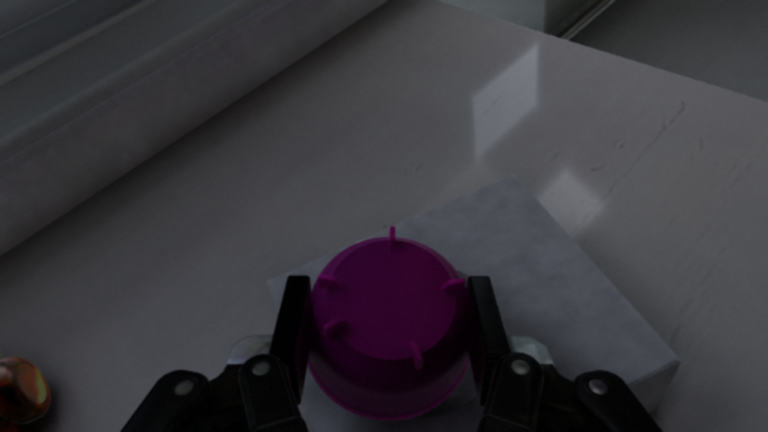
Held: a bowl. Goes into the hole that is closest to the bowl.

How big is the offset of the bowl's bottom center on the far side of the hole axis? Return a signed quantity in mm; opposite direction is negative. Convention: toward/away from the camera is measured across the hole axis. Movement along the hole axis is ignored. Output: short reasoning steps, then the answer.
Bottom at [387, 332], hole at [419, 333]
Gap along the axis ≈ 13.6 mm
Pushed straight in, it lands at [394, 351]
Its miss has a component of 9.4 px to the near side
Scale that way ≈ 2.39 px/mm
Offset = 9.4 / 2.39 = 3.9 mm
=> -3.9

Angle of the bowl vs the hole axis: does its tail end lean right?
yes

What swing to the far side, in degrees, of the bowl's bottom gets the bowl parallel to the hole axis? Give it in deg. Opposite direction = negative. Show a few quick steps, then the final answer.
If it were straight, the bowl would be seen about 31° from end-on
It's seen about 20° from end-on
Its tail end leans 31 - 20 = 11° to the near side, so its bottom points to the far side
=> -11
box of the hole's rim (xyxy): [336, 264, 505, 417]
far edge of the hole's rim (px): [398, 268]
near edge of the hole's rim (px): [445, 413]
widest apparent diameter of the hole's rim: 170 px
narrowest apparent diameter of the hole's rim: 151 px
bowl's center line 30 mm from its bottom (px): [391, 298]
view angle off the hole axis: 30°
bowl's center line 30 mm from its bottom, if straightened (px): [371, 285]
